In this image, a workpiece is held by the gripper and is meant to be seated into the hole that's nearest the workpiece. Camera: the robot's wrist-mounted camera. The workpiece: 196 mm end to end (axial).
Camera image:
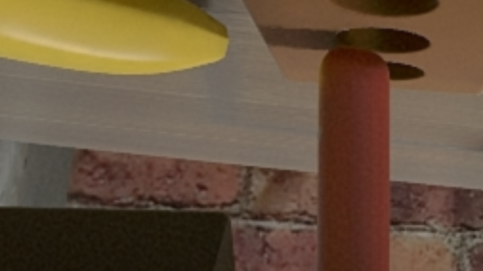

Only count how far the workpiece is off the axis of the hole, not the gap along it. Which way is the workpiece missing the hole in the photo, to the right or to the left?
It's missing it to the left.
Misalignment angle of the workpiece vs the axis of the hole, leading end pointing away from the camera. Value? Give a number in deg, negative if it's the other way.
+2
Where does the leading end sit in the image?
(354, 49)
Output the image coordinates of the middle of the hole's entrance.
(382, 40)
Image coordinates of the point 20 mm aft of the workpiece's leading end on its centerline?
(346, 144)
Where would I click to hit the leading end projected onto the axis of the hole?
(381, 48)
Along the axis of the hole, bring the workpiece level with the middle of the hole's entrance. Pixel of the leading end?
(354, 42)
